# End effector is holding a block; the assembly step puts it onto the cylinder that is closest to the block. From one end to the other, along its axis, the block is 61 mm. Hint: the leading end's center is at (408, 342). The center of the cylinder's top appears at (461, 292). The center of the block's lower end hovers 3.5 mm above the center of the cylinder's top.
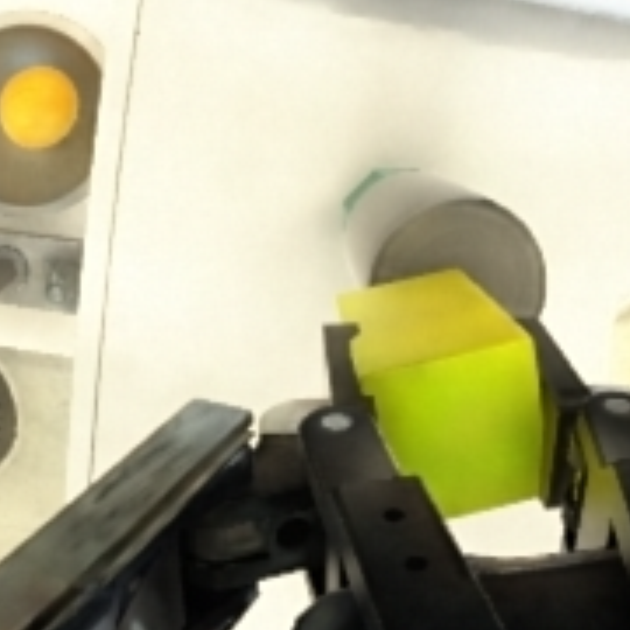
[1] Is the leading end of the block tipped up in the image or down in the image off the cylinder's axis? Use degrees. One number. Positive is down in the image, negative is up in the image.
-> 2.1

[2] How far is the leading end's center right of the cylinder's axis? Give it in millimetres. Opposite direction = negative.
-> -13

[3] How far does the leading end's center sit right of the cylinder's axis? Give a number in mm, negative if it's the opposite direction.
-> -13

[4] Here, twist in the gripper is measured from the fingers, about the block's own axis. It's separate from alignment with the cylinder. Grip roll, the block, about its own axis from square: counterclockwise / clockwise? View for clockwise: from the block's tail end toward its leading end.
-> counterclockwise

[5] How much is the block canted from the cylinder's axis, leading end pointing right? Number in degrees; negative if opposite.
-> 1.4

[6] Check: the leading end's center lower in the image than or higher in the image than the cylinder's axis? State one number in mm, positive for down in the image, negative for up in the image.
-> 11

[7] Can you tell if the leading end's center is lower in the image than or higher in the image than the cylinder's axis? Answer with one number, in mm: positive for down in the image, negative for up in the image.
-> 11
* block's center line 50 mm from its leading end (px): (449, 417)
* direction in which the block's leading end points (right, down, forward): [0.00, -0.16, 0.99]
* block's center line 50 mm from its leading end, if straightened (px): (455, 426)
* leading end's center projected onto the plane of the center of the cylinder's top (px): (405, 337)
